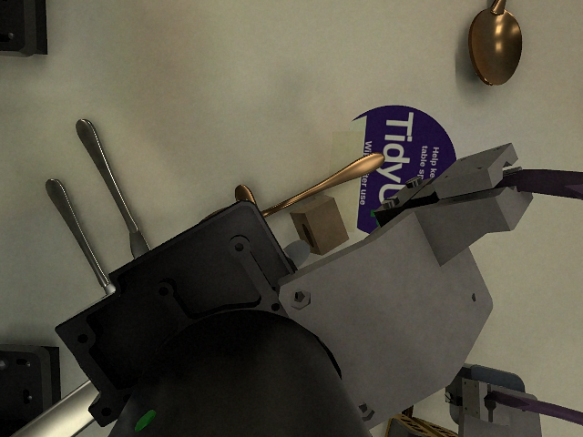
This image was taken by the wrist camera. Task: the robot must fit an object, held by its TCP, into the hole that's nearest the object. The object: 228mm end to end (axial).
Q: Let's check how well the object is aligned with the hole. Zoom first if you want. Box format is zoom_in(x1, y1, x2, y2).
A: zoom_in(280, 180, 380, 280)
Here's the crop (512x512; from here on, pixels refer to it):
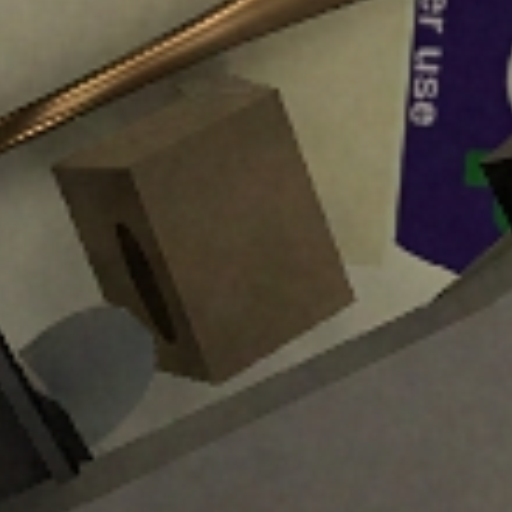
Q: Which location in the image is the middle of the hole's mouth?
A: (145, 283)
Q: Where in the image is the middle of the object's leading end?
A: (144, 332)
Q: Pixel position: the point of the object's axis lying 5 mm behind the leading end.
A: (117, 352)
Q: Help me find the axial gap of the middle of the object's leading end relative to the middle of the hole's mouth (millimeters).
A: 9.5 mm
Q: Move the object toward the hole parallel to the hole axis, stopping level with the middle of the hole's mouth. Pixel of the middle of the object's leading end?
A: (198, 301)
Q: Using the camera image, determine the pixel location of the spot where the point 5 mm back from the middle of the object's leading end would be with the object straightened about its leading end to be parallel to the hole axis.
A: (114, 349)
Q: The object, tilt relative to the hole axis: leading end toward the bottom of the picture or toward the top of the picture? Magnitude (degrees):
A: up, 6°
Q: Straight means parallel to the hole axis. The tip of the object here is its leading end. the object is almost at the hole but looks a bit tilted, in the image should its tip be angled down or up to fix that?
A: its tip should be angled down.
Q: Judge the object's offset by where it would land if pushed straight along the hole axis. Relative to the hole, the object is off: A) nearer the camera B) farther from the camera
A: A
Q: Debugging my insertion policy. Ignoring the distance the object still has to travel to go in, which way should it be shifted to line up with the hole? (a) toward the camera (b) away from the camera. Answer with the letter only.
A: b
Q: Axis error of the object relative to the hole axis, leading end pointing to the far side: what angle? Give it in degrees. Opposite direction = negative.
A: 3
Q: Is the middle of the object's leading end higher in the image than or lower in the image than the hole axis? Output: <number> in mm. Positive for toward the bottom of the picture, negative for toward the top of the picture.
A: 5.9
